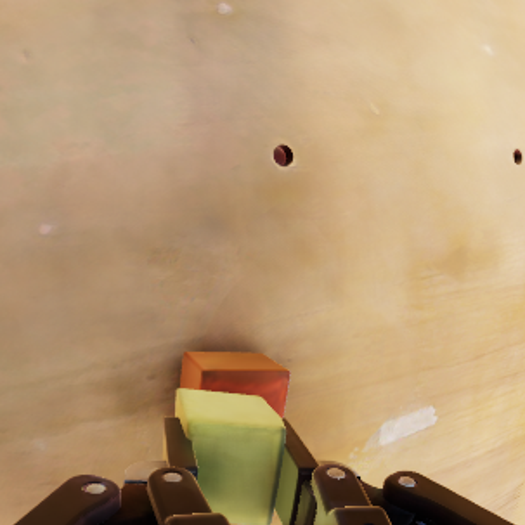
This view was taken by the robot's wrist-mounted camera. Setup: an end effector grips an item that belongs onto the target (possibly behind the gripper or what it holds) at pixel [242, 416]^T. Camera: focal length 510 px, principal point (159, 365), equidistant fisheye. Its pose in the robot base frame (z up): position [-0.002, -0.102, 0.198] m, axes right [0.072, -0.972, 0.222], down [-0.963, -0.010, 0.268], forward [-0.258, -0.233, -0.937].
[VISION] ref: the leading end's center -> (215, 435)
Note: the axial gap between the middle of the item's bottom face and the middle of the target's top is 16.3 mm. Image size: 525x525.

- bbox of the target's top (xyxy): [191, 369, 292, 462]
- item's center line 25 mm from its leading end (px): (220, 470)
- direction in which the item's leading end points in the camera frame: [0.04, -0.29, 0.96]
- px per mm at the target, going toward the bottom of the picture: 2.4
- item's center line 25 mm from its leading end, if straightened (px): (242, 468)
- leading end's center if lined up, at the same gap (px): (259, 433)
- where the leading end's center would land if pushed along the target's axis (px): (201, 418)
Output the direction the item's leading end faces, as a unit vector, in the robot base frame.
[0.03, -0.26, -0.96]
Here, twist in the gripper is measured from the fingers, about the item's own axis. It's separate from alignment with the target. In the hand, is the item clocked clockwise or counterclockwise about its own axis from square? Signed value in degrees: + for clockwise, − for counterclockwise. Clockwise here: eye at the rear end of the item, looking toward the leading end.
0
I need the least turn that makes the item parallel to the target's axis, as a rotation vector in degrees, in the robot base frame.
[15, 2, 0]
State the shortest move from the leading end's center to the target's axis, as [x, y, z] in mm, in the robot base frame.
[0.5, -16.4, 0.0]
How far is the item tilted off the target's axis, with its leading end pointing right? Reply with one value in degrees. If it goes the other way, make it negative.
15
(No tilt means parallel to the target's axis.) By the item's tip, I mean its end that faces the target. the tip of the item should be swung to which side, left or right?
left
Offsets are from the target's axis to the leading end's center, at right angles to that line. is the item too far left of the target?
yes
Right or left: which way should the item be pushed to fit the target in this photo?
It should be pushed to the right.
